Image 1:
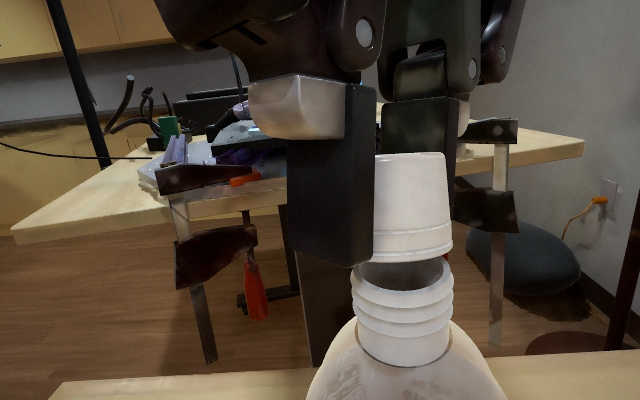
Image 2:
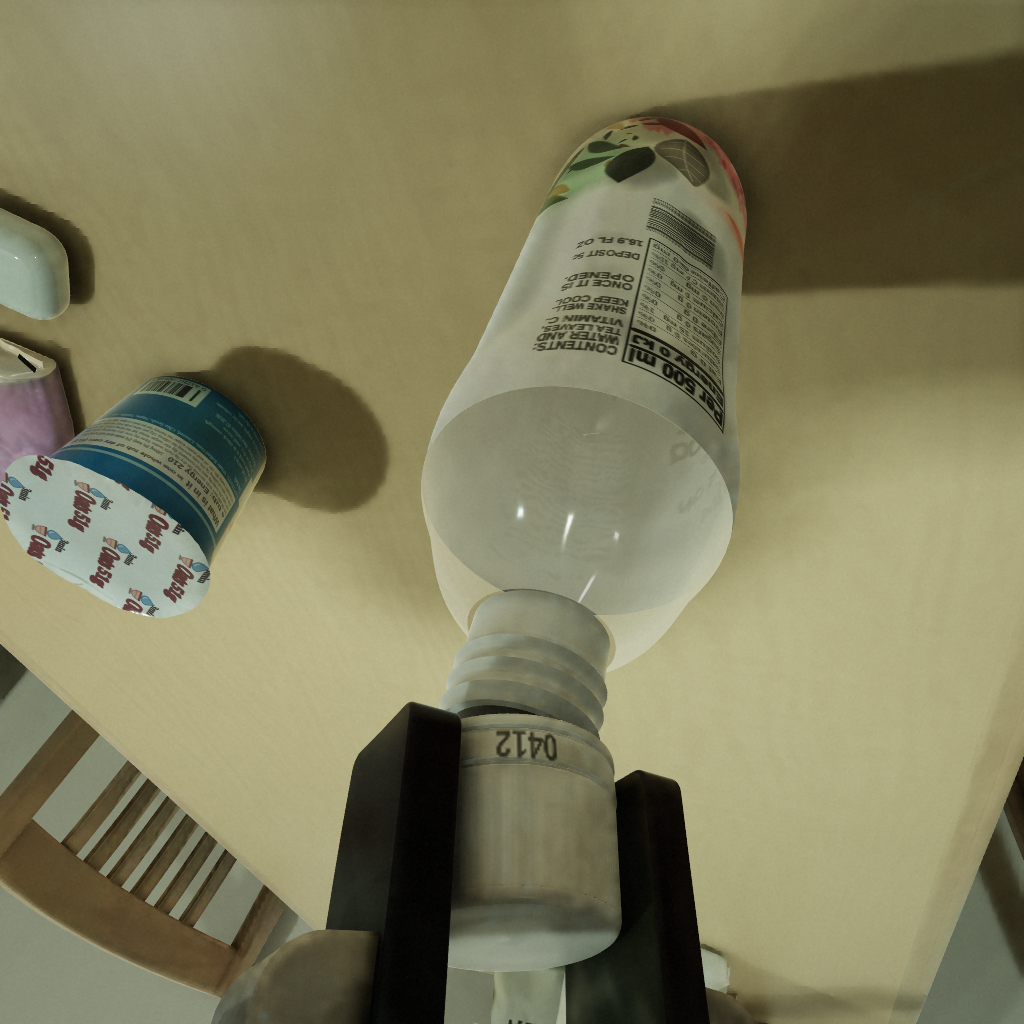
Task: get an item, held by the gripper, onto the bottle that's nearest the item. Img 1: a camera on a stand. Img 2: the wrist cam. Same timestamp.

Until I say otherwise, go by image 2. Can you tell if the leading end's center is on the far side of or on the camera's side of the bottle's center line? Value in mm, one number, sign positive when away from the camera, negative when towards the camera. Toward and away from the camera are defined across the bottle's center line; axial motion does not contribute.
-3.3

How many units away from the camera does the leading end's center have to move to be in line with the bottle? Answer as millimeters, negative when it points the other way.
3.3

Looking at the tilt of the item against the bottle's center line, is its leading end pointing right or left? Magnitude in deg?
Left, 14°

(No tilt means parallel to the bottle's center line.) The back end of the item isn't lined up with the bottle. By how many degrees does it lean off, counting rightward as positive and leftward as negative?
+14°

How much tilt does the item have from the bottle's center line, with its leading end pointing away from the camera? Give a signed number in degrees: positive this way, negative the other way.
3
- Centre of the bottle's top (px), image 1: (400, 266)
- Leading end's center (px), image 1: (386, 245)
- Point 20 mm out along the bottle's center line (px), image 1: (397, 195)
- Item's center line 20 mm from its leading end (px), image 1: (383, 168)
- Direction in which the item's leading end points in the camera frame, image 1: [0.05, 0.99, 0.11]
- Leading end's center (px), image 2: (505, 769)
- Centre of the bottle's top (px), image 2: (513, 743)
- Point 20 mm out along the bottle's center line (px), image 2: (482, 870)
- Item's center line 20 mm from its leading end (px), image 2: (507, 911)
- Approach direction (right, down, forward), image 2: [0.23, -0.69, 0.69]
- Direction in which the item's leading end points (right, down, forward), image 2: [-0.02, -0.69, 0.72]
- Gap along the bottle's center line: 6.1 mm
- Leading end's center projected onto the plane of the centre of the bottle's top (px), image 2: (514, 733)
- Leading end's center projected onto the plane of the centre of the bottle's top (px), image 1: (387, 265)
